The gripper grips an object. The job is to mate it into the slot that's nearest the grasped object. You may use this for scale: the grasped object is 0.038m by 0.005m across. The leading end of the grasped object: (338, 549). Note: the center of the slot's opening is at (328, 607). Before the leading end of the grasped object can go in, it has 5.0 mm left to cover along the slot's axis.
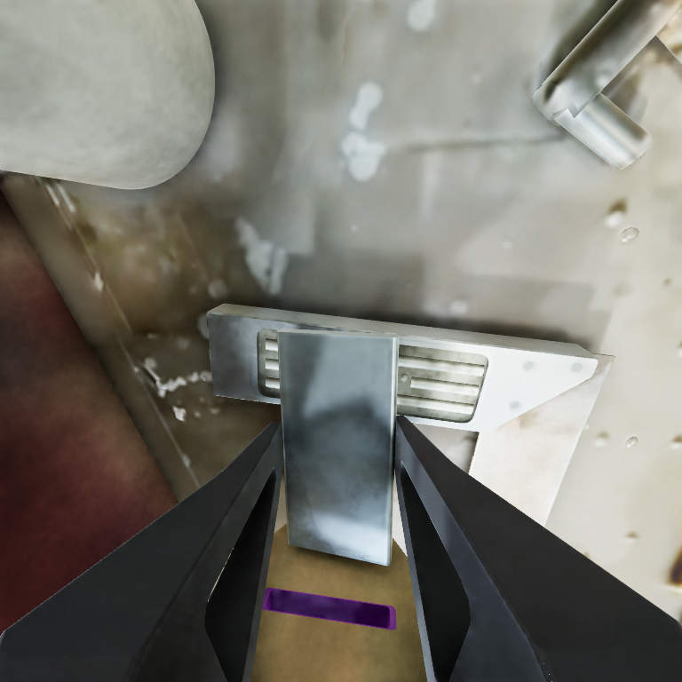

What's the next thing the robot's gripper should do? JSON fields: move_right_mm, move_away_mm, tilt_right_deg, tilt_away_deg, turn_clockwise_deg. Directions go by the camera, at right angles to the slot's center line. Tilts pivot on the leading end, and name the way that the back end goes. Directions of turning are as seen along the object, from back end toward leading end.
{"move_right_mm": -2.2, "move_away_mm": -16.8, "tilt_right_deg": 4, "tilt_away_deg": -5, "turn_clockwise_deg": -8}

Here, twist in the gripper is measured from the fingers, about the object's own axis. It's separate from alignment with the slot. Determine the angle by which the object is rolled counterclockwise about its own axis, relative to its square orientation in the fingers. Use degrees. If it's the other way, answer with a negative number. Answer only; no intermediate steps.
-15
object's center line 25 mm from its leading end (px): (337, 489)
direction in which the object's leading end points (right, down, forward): [0.01, 0.97, 0.23]
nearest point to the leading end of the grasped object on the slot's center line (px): (328, 596)
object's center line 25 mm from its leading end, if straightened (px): (342, 493)
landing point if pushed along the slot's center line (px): (337, 559)
